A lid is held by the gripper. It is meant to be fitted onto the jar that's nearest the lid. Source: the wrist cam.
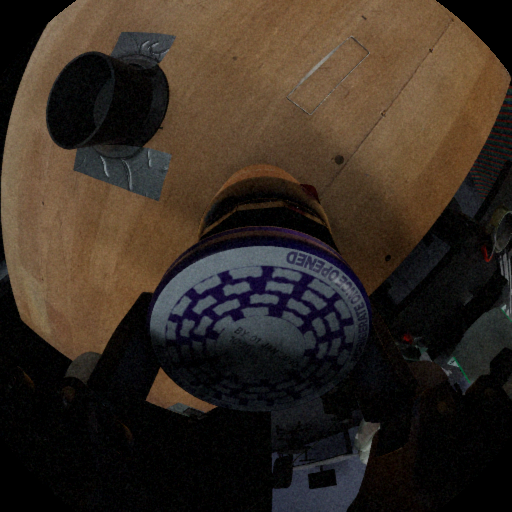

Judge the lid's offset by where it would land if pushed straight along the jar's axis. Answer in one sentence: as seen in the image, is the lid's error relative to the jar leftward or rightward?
Its error is leftward.

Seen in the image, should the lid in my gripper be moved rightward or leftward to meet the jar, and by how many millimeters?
Rightward, 3.4 mm

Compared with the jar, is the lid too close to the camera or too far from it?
Too far

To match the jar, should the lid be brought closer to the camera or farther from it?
Closer

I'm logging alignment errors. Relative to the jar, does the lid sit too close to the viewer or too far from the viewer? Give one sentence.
It sits too far from the viewer.

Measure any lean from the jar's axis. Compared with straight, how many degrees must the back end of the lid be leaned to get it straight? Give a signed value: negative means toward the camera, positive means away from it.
+9.6°

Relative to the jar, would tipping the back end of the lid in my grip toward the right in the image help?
No
